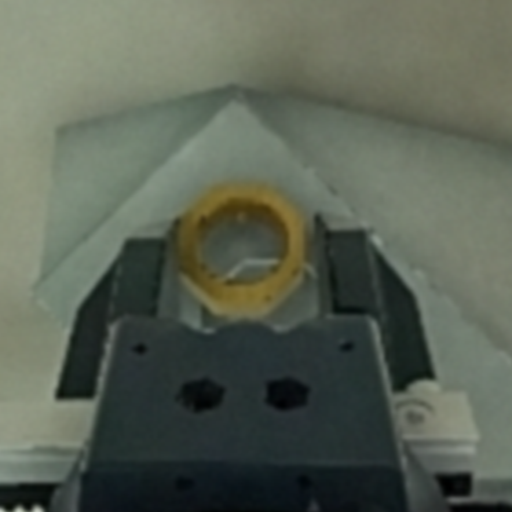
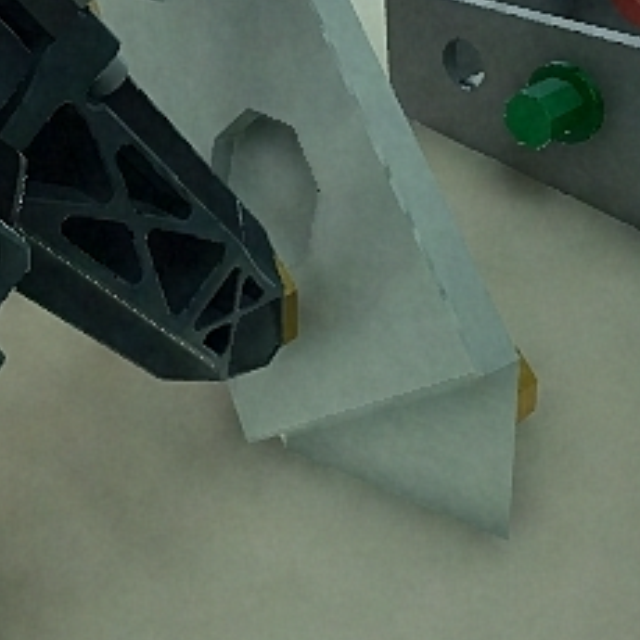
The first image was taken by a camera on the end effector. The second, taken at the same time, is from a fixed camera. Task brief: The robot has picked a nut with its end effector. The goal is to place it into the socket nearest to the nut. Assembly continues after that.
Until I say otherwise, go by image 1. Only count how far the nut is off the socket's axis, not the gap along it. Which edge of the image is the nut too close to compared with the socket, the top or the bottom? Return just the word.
top
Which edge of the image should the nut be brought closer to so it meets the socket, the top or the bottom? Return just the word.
bottom
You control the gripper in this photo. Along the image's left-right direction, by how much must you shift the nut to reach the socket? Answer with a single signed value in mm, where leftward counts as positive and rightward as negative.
-7 mm
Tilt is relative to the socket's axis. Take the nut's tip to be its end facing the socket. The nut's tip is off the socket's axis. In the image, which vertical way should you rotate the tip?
Up
